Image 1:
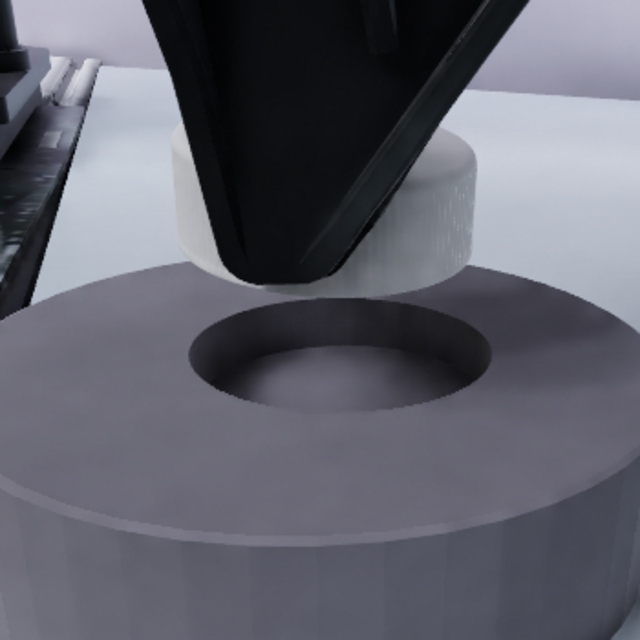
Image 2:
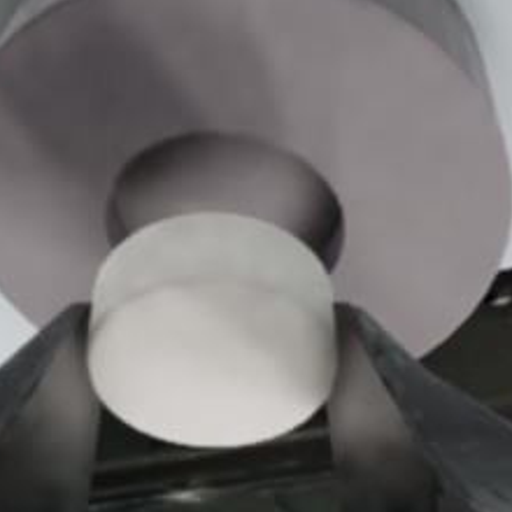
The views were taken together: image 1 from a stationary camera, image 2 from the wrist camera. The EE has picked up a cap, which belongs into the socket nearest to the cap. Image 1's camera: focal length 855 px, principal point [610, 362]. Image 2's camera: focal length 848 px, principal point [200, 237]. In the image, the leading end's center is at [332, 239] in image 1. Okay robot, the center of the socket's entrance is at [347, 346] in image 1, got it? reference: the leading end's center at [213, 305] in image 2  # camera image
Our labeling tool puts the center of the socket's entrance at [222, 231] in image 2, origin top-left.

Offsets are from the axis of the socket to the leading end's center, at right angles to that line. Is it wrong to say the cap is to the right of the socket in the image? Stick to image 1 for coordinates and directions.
Yes
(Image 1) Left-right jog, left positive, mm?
-2.2 mm
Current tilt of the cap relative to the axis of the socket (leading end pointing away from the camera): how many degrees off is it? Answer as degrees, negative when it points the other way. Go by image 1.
6
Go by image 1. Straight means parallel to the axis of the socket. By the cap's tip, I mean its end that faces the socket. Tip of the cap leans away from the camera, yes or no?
Yes
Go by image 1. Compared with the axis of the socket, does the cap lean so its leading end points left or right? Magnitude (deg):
left, 1 degree
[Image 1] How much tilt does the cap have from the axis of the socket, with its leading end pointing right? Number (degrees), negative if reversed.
-1
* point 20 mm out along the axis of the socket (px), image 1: [347, 227]
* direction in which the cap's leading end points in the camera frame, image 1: [-0.15, 0.87, 0.47]
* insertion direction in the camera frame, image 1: [-0.11, 0.91, 0.39]
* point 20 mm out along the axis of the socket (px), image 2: [211, 305]
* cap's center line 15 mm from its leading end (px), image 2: [211, 368]
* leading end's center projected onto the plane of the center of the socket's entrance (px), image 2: [223, 240]
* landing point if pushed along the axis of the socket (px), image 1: [333, 345]
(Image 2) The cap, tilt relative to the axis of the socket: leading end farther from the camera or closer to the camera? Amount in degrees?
farther, 2 degrees
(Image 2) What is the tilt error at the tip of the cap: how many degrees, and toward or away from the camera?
2° away from the camera
